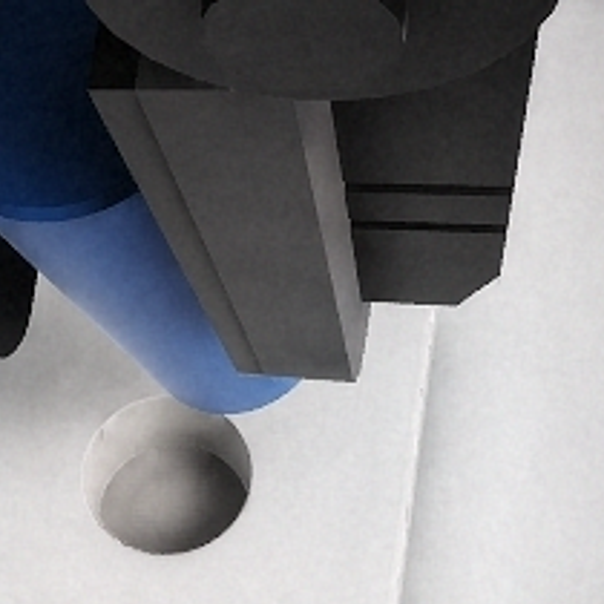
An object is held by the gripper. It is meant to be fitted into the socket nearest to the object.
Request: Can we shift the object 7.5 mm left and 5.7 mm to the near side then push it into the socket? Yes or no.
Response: No. Tilt the object's top 10.1° right and 10.7° to the far side, pivoting on its bottom. Then make that move, and guide it straight in.

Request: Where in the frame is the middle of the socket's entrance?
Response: (166, 473)

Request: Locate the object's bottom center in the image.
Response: (232, 323)

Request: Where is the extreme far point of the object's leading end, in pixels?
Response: (219, 233)

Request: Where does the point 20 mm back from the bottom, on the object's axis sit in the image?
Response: (183, 248)

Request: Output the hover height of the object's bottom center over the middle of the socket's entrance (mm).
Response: 19.6

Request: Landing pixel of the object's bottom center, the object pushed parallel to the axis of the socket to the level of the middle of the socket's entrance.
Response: (234, 412)

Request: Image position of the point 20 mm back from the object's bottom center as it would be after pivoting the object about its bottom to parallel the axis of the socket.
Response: (228, 191)
